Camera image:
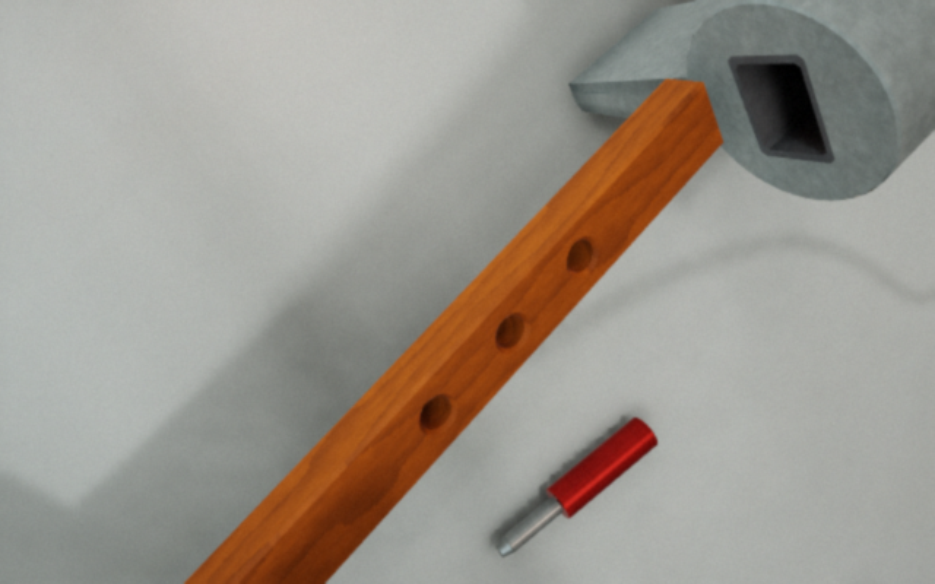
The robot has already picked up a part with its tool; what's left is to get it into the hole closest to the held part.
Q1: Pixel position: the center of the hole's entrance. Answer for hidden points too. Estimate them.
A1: (780, 109)
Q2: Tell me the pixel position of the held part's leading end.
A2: (696, 109)
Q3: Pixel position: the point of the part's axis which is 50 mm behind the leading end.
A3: (538, 279)
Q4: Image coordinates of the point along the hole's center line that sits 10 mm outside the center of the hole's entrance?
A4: (747, 140)
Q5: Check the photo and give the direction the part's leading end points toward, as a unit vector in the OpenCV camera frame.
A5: [0.68, -0.71, 0.21]
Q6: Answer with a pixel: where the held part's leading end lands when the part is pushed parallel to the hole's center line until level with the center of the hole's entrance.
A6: (722, 85)
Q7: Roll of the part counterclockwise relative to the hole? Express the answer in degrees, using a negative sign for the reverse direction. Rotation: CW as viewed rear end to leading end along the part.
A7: -6.9
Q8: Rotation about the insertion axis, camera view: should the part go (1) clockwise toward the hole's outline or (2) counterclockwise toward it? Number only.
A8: 2
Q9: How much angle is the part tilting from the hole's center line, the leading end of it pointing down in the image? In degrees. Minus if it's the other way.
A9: -4.2
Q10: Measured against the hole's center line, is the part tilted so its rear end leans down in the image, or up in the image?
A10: down
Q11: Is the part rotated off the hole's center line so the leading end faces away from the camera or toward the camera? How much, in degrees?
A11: away, 0.9 degrees
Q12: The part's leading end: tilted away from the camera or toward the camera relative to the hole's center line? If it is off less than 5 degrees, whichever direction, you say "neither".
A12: neither
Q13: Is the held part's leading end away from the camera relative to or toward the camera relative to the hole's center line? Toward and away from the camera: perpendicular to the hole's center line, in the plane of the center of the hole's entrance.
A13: away
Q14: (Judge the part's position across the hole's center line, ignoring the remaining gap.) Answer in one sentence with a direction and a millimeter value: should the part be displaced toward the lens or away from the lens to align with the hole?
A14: It should be displaced 7.1 mm toward the lens.
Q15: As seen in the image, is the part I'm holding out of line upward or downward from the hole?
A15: upward
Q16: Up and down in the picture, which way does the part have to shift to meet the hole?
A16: Down
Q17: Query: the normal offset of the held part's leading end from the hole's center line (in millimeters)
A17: 13.6 mm
